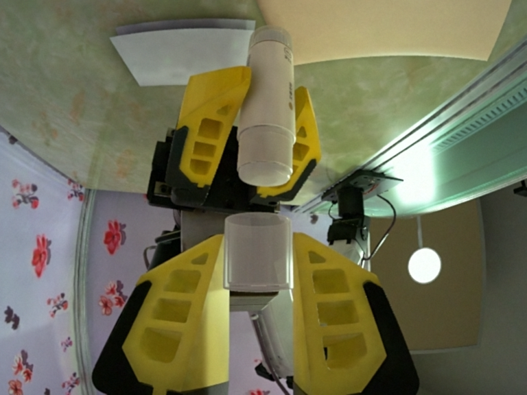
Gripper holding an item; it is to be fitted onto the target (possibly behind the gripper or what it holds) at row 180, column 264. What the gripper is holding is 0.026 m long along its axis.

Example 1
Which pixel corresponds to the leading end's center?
(258, 220)

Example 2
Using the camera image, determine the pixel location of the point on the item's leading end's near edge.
(258, 212)

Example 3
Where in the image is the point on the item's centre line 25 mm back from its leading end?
(258, 285)

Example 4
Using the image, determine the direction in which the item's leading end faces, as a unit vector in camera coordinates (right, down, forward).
[0.00, -0.95, 0.31]

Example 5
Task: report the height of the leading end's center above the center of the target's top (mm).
16.2 mm

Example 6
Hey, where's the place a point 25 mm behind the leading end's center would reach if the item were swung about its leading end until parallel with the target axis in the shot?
(256, 285)

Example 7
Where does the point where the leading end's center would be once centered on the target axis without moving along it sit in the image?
(263, 220)

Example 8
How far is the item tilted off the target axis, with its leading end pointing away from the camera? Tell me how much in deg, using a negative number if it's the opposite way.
+2.5

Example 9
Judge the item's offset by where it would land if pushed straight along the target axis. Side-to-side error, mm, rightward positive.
-2.1 mm

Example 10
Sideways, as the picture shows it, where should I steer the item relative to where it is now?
Further right
